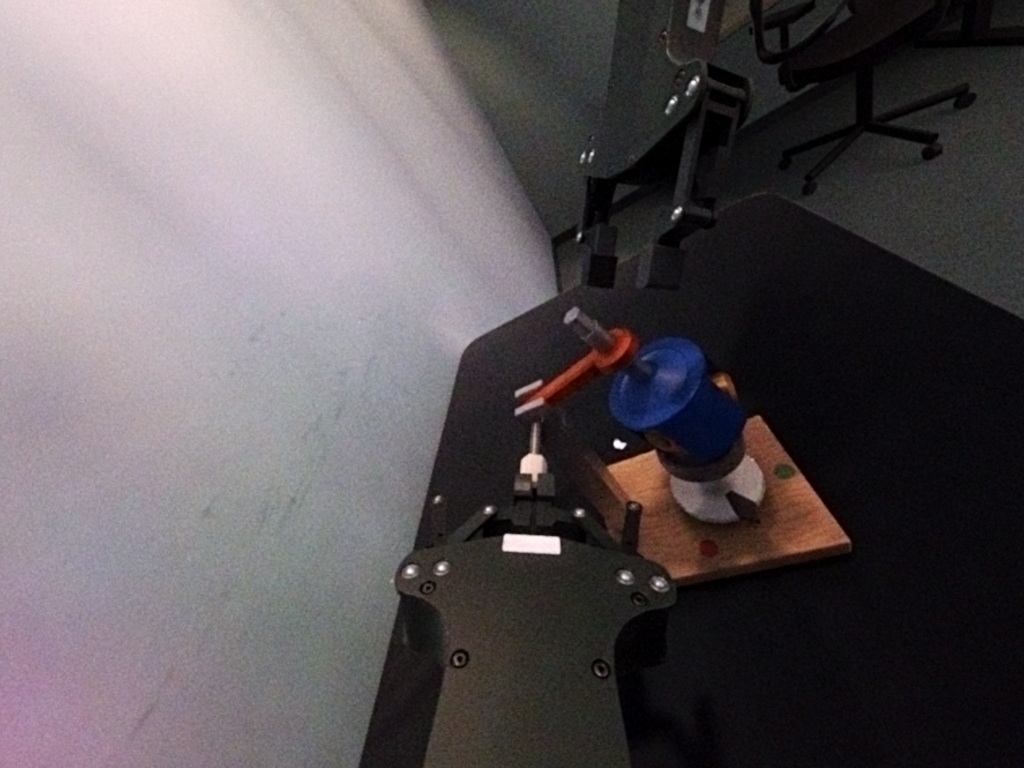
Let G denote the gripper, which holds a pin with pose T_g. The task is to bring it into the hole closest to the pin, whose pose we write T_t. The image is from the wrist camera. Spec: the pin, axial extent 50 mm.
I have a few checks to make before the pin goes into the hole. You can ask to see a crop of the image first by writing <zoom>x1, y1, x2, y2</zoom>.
<zoom>510, 380, 610, 480</zoom>
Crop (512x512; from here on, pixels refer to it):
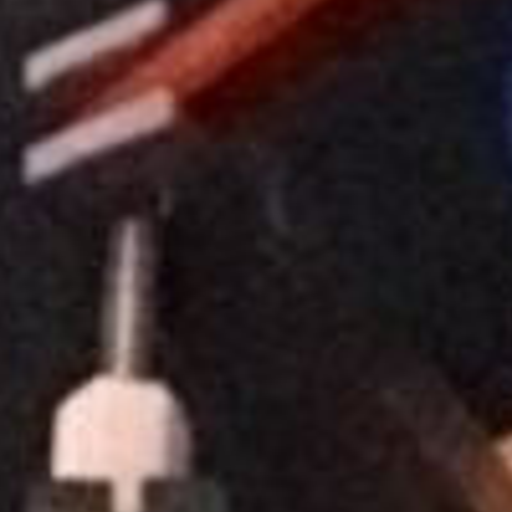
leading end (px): (135, 230)
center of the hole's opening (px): (139, 201)
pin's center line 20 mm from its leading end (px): (128, 358)
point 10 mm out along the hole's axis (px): (142, 264)
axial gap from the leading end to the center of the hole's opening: 1.3 mm
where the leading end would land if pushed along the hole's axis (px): (135, 223)
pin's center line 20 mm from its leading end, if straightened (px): (141, 362)
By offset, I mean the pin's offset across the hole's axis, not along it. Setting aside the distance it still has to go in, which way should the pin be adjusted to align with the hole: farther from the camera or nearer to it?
Nearer
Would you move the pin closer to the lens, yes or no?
Yes
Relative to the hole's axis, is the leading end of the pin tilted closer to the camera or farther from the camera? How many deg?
2 degrees farther
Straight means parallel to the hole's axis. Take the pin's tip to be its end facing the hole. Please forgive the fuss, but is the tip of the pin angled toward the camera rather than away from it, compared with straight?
No
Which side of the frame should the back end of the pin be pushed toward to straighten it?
Right
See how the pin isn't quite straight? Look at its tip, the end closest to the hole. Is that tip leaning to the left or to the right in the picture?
Right
